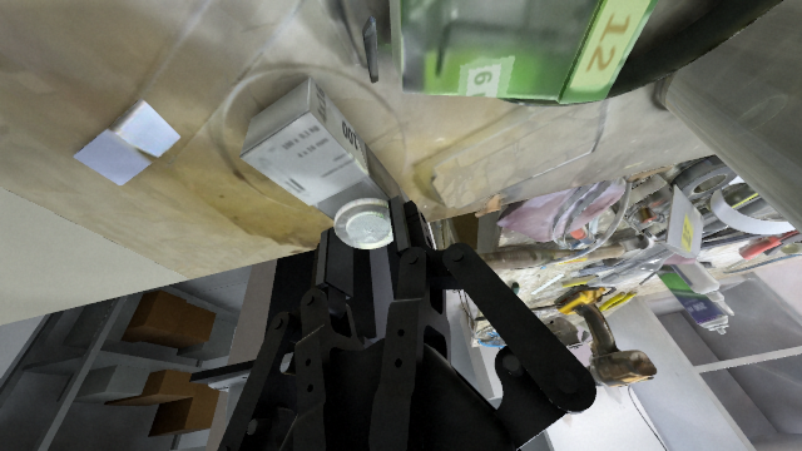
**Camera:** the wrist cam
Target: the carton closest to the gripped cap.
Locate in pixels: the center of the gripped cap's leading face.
[368, 222]

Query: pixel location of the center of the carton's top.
[369, 217]

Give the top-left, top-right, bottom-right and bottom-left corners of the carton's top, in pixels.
[308, 203], [366, 171], [418, 228], [371, 249]

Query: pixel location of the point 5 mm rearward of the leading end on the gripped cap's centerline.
[368, 228]

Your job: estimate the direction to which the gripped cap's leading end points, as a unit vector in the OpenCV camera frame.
[-0.12, -0.73, 0.67]

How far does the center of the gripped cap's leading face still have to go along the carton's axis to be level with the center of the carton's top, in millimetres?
7.2 mm

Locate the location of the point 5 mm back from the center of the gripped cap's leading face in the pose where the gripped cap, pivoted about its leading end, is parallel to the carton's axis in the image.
[369, 229]

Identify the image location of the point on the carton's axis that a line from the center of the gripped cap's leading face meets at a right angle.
[369, 226]

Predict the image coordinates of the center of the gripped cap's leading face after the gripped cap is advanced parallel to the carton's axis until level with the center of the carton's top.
[367, 213]

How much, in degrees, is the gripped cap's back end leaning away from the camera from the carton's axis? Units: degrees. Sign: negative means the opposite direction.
-5

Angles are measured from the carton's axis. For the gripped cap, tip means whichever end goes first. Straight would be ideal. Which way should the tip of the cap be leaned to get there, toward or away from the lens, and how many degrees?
Toward the lens, 5°

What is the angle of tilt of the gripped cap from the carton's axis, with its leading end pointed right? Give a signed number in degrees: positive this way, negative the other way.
2

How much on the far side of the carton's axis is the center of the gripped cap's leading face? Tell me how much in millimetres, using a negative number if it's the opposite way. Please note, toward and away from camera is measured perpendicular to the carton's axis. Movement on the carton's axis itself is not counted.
-3.9

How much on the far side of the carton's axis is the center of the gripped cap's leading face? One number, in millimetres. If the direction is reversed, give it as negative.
-3.9
